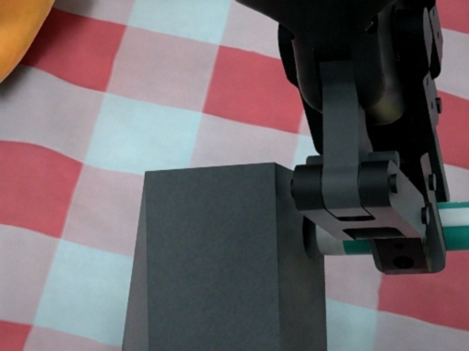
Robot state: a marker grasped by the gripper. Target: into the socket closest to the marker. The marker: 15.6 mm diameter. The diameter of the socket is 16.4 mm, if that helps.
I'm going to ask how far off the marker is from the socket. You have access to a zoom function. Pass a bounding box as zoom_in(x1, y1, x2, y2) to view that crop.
zoom_in(219, 101, 469, 351)
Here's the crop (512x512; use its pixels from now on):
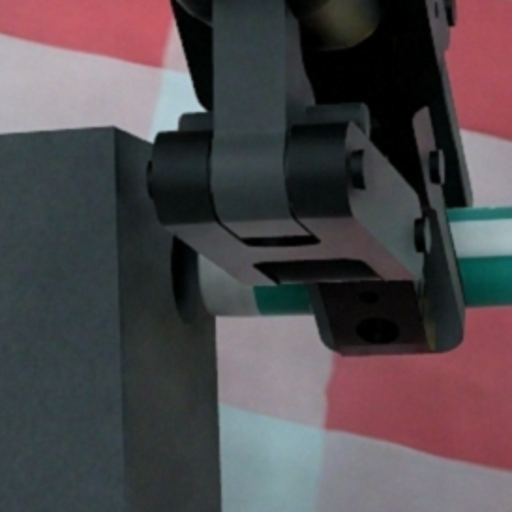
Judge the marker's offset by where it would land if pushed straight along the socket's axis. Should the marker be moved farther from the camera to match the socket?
No
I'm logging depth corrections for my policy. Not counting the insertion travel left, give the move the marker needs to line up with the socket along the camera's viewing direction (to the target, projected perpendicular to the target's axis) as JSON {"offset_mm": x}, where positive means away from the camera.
{"offset_mm": -4.6}
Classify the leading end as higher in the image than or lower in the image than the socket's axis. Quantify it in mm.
Higher, 0.3 mm
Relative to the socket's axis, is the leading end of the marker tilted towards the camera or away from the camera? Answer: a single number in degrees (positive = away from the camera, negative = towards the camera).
-1.6
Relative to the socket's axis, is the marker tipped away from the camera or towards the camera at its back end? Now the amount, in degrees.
Away, 1.6 degrees
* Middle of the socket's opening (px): [185, 273]
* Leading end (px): [206, 270]
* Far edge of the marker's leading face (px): [216, 270]
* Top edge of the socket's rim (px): [182, 221]
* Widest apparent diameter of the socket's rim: 104 px
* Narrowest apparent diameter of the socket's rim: 27 px
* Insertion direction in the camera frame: [-0.95, 0.07, 0.30]
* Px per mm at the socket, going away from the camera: 1.7
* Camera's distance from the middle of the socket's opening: 48.5 cm
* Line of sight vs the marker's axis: 77.1 degrees
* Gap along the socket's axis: 2.2 mm
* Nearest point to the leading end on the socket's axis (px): [199, 272]
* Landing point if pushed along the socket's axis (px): [192, 271]
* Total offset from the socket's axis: 4.6 mm
